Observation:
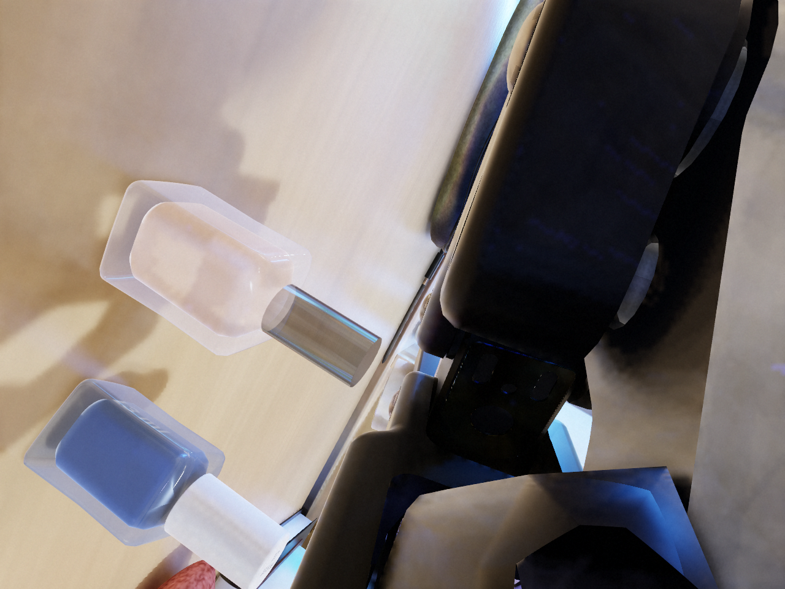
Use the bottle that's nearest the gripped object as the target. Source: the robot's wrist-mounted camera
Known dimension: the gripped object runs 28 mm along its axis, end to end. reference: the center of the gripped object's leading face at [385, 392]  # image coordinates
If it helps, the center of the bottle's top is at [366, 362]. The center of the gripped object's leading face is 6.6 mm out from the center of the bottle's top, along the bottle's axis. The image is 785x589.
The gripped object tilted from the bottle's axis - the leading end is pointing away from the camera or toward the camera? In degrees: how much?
2.7° toward
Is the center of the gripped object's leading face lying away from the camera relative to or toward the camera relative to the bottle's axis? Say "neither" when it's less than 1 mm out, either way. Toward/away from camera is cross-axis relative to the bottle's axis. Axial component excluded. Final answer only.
away
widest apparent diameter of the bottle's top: 58 px
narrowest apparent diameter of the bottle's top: 10 px
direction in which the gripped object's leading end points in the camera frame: [-0.93, -0.35, 0.13]
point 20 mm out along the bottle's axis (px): [442, 410]
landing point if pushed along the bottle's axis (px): [361, 377]
